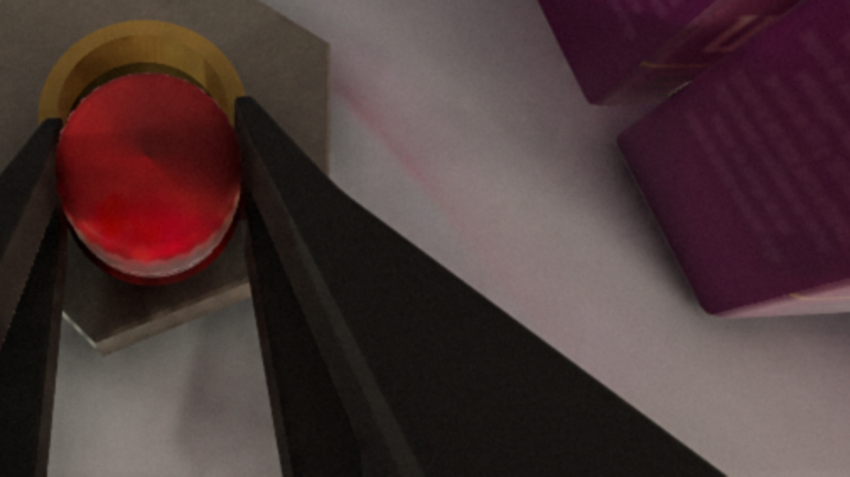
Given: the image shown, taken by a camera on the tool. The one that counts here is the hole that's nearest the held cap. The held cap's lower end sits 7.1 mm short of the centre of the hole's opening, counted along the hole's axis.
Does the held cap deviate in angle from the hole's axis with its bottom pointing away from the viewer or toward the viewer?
Away
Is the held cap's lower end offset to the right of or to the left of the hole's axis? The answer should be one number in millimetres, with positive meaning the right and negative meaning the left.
1
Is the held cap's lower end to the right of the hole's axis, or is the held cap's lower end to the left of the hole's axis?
Right
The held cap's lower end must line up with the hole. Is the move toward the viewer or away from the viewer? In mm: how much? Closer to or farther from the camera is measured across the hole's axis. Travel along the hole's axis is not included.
Away, 20 mm
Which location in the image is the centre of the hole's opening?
[142, 106]
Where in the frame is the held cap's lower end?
[151, 188]
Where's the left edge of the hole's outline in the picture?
[57, 111]
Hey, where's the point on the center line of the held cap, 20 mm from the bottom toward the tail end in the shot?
[148, 160]
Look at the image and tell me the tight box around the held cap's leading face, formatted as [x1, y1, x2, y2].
[63, 103, 241, 285]
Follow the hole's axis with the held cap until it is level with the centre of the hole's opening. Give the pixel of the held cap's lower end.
[152, 201]
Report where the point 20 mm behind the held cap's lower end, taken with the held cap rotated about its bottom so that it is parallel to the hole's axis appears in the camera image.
[149, 144]
